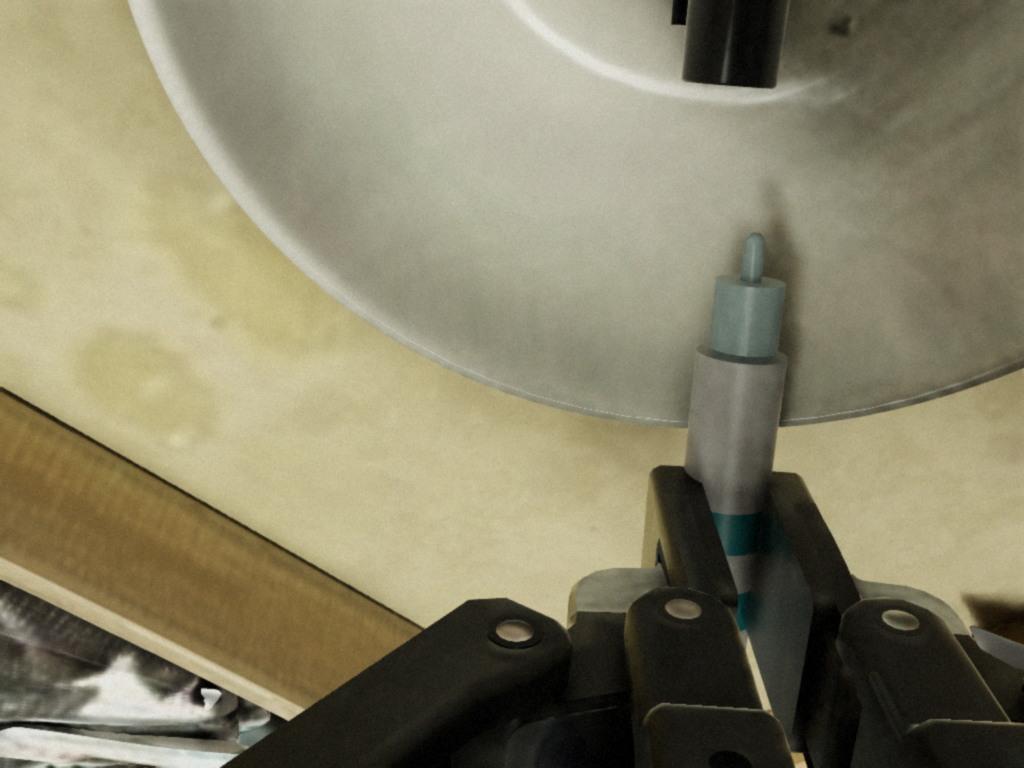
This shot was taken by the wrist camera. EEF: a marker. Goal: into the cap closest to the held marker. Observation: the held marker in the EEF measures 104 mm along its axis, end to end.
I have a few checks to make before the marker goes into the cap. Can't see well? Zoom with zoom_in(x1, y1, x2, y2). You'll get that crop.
zoom_in(480, 0, 1010, 530)
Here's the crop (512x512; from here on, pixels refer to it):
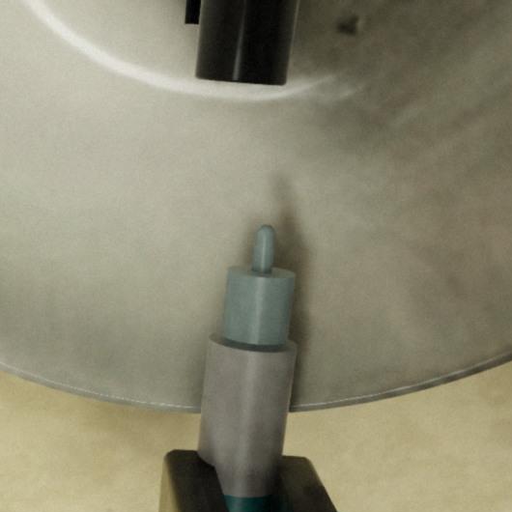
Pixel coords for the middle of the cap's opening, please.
(239, 81)
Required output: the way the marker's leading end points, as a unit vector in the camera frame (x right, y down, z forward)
[0.06, -0.96, -0.27]
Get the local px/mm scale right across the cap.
7.5
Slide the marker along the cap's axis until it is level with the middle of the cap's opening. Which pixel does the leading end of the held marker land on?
(285, 85)
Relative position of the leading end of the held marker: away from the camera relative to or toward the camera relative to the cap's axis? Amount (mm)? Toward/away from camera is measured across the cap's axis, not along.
Hard to tell from this view: somewhere between 5.0 mm toward and 16.0 mm away. I'd look again from closer, or from another side.
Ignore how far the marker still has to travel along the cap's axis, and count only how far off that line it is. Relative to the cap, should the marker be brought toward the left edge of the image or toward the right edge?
It should be brought toward the left edge.
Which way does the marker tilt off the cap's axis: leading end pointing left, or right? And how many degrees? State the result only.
Left, 1°
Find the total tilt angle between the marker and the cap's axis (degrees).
1°
